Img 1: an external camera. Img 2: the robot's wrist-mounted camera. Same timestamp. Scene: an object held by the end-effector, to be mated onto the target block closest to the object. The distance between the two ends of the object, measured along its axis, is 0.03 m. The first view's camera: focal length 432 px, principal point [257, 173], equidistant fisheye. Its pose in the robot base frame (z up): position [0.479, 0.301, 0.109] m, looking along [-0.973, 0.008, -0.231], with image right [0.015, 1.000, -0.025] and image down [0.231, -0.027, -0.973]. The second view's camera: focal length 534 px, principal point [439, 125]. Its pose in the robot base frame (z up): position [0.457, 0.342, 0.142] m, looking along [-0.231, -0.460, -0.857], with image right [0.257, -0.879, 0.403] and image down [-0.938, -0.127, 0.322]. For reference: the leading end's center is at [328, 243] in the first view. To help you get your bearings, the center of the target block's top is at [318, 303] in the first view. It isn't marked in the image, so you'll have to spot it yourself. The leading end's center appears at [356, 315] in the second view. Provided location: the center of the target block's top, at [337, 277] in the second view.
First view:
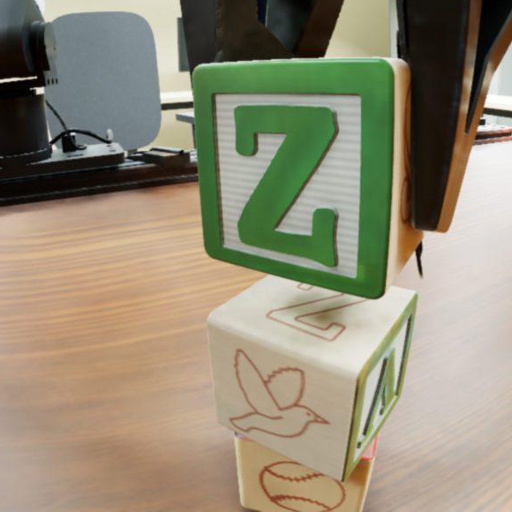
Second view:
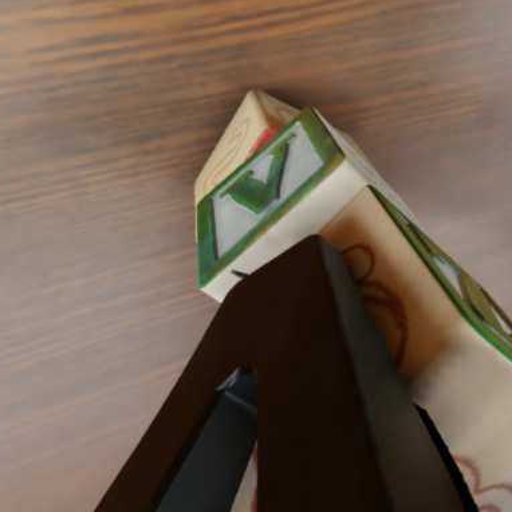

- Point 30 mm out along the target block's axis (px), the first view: [322, 143]
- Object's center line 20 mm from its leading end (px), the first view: [329, 126]
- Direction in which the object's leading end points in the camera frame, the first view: [0.04, 0.97, 0.24]
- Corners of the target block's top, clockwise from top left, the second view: [196, 291], [345, 157], [452, 265], [330, 380]
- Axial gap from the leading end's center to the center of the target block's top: 13.2 mm
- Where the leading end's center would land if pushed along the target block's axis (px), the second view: [334, 264]
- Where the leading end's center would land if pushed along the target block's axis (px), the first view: [325, 309]

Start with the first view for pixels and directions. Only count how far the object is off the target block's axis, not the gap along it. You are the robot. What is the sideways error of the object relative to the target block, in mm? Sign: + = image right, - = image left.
+1.4 mm

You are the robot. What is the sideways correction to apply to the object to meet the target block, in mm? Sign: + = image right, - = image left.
-1.4 mm

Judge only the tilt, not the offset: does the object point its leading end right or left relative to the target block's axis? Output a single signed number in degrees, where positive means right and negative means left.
1

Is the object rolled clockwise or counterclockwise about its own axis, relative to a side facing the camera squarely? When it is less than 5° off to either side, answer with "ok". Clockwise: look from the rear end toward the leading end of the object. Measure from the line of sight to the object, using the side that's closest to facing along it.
Clockwise

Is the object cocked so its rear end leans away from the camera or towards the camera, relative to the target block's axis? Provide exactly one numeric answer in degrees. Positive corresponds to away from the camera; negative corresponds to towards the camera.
-1

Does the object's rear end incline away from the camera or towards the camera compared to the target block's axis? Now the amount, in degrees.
1° towards

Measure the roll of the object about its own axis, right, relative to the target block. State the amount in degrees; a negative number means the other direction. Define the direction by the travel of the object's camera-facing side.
2

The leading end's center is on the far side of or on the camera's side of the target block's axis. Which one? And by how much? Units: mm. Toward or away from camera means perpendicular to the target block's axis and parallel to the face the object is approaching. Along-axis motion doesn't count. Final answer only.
2.1 mm to the camera's side
